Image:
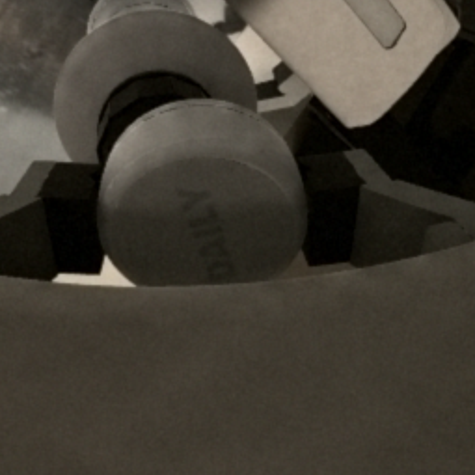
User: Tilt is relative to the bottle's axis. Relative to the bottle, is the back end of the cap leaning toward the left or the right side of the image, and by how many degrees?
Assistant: Toward the left side, 7 degrees
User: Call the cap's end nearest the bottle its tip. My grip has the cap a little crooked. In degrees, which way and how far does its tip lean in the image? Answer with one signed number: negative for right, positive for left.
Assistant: -7°
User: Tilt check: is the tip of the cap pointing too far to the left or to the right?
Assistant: right
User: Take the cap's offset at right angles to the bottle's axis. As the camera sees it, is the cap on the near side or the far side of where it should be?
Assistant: the near side
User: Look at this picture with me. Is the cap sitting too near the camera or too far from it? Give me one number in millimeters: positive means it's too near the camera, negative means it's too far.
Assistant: +1.3 mm
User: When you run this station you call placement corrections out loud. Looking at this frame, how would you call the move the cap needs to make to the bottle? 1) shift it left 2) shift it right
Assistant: 1
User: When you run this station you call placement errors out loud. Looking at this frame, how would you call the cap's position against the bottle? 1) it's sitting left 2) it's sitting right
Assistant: 2
